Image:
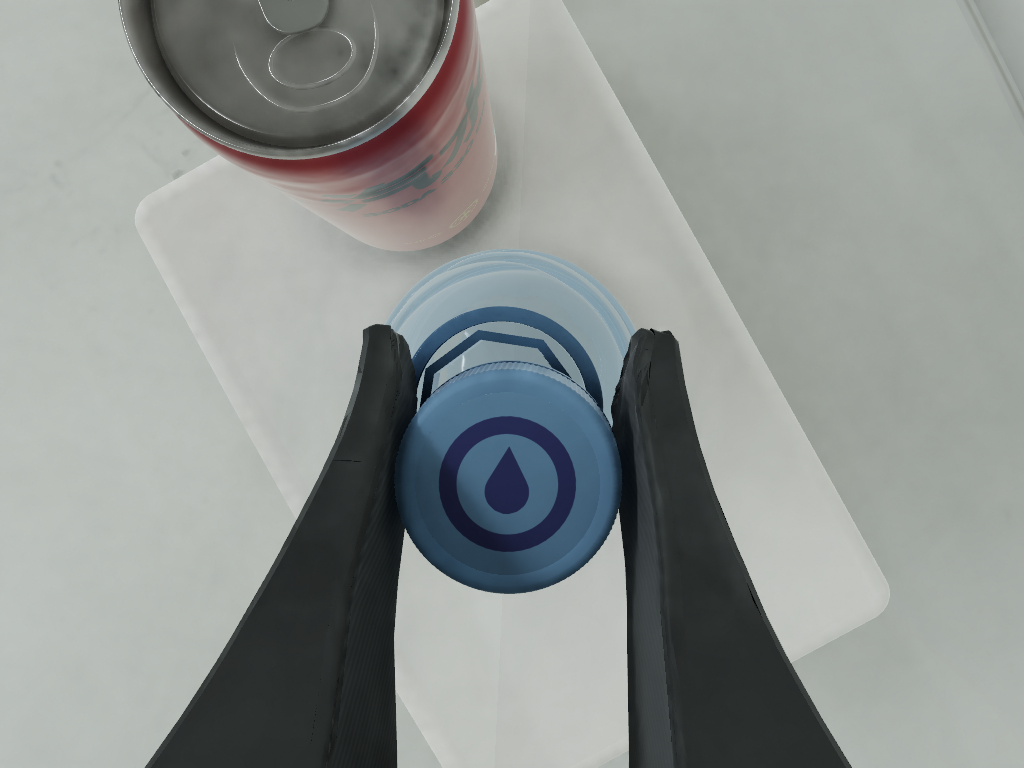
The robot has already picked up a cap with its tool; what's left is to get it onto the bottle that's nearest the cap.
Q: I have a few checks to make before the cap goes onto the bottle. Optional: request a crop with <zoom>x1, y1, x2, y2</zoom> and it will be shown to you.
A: <zoom>270, 160, 690, 580</zoom>
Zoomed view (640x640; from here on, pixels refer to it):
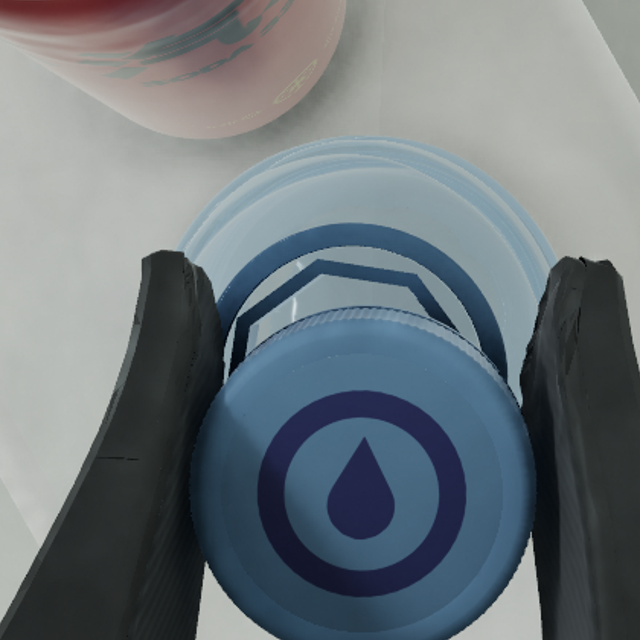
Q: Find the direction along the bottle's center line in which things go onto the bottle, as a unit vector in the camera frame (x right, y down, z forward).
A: [0.02, -0.04, 1.00]
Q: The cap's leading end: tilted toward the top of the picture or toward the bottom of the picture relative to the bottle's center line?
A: up
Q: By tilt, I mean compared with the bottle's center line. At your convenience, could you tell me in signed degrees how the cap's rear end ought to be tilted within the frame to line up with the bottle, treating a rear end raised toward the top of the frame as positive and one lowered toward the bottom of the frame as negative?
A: +3°
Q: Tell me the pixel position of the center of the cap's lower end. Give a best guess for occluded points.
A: [367, 467]
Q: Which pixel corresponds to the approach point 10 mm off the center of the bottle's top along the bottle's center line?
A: [344, 393]
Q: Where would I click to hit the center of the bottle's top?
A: [348, 385]
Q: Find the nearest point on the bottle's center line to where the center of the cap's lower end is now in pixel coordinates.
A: [346, 388]
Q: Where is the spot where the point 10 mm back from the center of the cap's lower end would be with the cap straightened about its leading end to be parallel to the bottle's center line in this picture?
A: [365, 482]
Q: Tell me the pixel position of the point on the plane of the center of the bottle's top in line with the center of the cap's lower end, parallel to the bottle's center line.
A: [367, 463]
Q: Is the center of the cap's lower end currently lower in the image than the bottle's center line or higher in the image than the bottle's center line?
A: lower
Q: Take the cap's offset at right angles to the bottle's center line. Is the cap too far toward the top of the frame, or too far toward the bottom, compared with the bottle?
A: Too far toward the bottom
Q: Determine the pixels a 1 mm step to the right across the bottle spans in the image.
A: 10.2
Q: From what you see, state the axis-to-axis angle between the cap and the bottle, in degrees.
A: 3°
